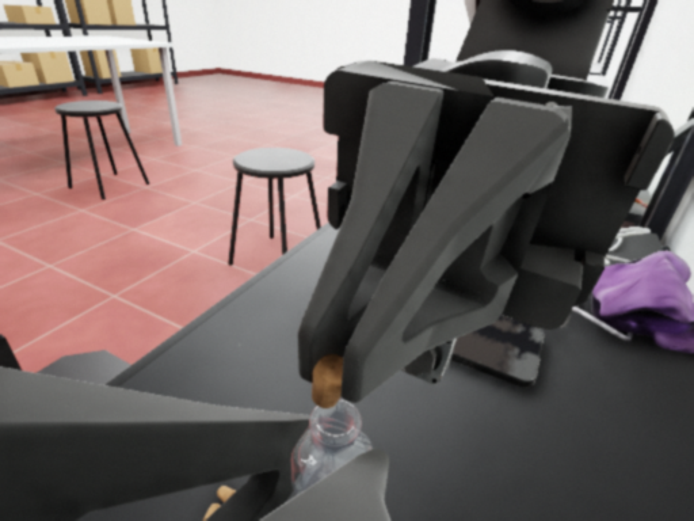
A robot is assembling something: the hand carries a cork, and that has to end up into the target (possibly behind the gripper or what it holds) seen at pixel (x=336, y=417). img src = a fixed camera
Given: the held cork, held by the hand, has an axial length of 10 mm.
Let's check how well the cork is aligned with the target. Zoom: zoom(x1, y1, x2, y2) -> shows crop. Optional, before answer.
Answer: zoom(270, 330, 410, 470)
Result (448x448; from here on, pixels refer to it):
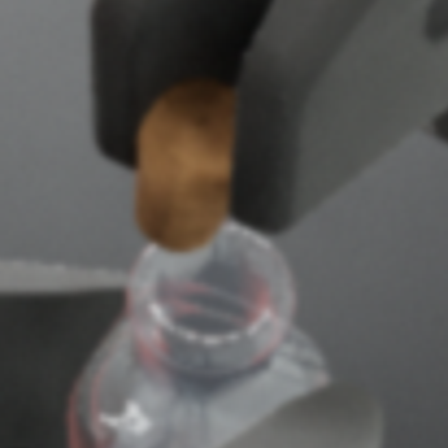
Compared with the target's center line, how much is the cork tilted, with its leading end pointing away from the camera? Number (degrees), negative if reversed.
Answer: 4
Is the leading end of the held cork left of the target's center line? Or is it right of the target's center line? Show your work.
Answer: Leading end at x=173, y=222, target at x=212, y=282
Gap along the axis ≈ 1.1 mm
Pushed straight in, it lands at x=172, y=234
Its miss has a component of 42.1 px left
Scale that way ≈ 15.86 px/mm
Offset = 42.1 / 15.86 = 2.7 mm
Answer: Left
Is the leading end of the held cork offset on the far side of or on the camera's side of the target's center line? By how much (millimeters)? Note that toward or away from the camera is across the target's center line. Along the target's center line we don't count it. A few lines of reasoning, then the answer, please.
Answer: Leading end at x=173, y=222, target at x=212, y=282
Gap along the axis ≈ 1.1 mm
Pushed straight in, it lands at x=172, y=234
Its miss has a component of 47.3 px away from the camera
Scale that way ≈ 13.29 px/mm
Offset = 47.3 / 13.29 = 3.6 mm
Answer: Far side, 3.6 mm
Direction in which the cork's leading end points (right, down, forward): [-0.26, 0.79, 0.56]
